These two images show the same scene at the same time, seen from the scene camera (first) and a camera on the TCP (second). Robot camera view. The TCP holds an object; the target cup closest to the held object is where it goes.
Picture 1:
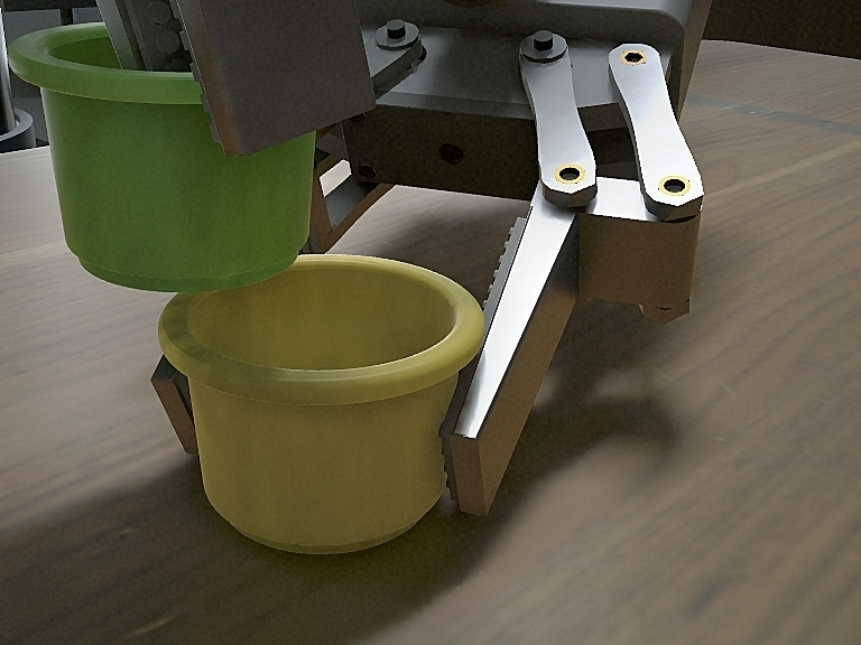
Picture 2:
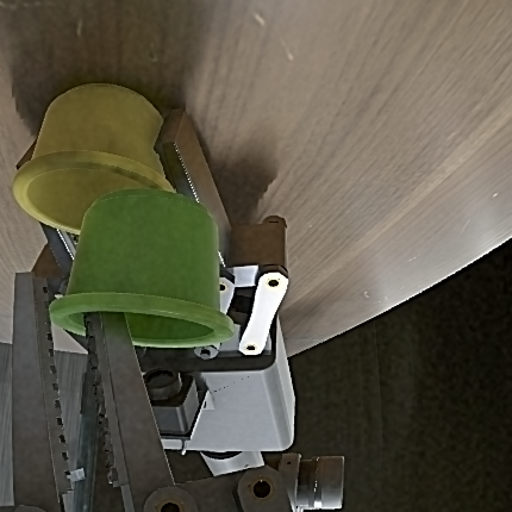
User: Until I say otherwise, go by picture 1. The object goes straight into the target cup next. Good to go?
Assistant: No. Shift the object 21.8 mm right and 7.0 mm to the near side. Then guide it straight in.
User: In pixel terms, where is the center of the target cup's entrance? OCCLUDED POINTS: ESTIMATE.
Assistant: (323, 309)
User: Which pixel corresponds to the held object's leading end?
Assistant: (191, 251)
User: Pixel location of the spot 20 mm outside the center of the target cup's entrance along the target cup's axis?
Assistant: (322, 195)
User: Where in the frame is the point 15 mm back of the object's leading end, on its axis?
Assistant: (187, 165)
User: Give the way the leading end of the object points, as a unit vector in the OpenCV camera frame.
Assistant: [-0.06, 0.91, 0.42]
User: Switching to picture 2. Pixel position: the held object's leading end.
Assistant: (151, 217)
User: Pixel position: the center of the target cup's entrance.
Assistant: (93, 205)
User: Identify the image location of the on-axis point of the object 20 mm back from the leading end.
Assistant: (145, 281)
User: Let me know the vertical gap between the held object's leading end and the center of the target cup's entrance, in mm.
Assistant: 8.5 mm
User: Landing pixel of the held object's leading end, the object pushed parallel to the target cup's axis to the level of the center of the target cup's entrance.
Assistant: (153, 192)
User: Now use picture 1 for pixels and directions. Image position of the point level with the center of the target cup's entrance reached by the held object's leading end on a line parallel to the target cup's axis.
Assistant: (194, 297)
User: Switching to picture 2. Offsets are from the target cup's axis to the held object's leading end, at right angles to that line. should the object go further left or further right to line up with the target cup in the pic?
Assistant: further left
